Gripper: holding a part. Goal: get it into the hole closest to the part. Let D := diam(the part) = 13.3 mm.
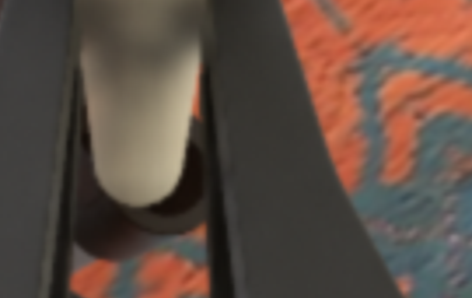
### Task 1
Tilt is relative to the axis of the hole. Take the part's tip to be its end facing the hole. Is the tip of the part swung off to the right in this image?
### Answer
Yes.
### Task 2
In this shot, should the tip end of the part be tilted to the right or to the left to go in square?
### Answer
It should be tilted to the left.
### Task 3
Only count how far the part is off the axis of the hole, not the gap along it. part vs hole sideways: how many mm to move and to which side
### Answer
5.6 mm, right
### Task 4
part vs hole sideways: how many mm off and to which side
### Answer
5.6 mm, left
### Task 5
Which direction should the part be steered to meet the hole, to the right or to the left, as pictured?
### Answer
It should be steered to the right.
